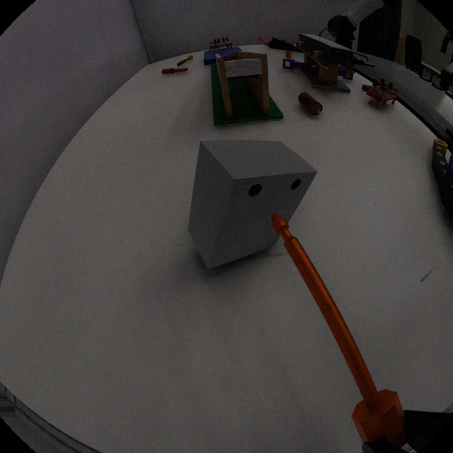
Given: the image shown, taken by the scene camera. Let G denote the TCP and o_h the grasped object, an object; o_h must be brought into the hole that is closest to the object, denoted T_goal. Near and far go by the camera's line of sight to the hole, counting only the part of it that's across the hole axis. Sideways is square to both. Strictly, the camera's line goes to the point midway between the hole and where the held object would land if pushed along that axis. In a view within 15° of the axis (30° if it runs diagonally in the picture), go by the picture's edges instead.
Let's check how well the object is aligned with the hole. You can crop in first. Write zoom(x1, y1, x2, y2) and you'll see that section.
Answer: zoom(190, 150, 350, 310)
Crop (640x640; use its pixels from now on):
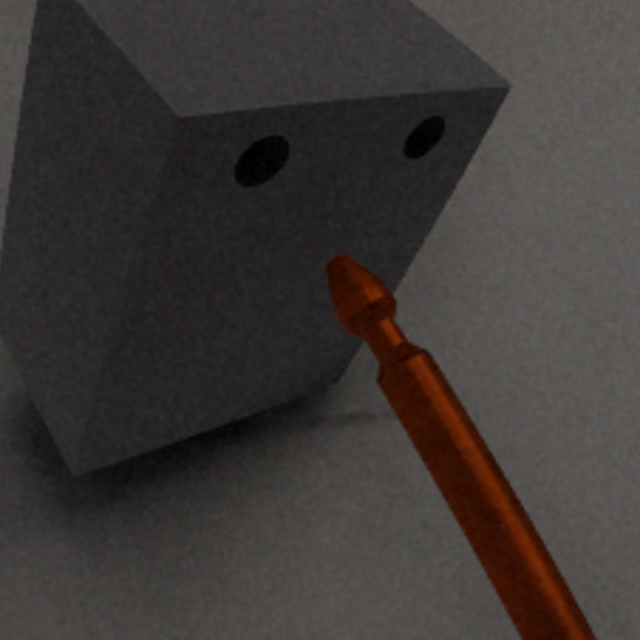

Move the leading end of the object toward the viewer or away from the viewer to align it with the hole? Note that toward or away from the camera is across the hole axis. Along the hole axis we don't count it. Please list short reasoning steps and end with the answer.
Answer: Leading end at [335, 259], hole at [262, 161]
Gap along the axis ≈ 16.2 mm
Pushed straight in, it lands at [236, 145]
Its miss has a component of 29.3 px toward the viewer
Scale that way ≈ 5.88 px/mm
Offset = 29.3 / 5.88 = 5.0 mm
Final answer: Away

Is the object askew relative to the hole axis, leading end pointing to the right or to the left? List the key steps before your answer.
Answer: Leading end at [335, 259]
30 mm back along its center line: [519, 566]
If it were straight, that would be at [555, 541]
The difference has a component of 44.7 px to the left
At about 13.32 px/mm, that's 44.7 / 13.32 = 3.4 mm
Its rear end leans asin(3.4 / 30) = 7° that way, so its leading end points to the right
Final answer: Right
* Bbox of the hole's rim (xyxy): [233, 135, 289, 187]
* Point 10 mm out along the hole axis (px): [318, 226]
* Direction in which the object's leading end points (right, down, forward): [-0.39, -0.79, 0.48]
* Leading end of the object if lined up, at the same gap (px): [357, 272]
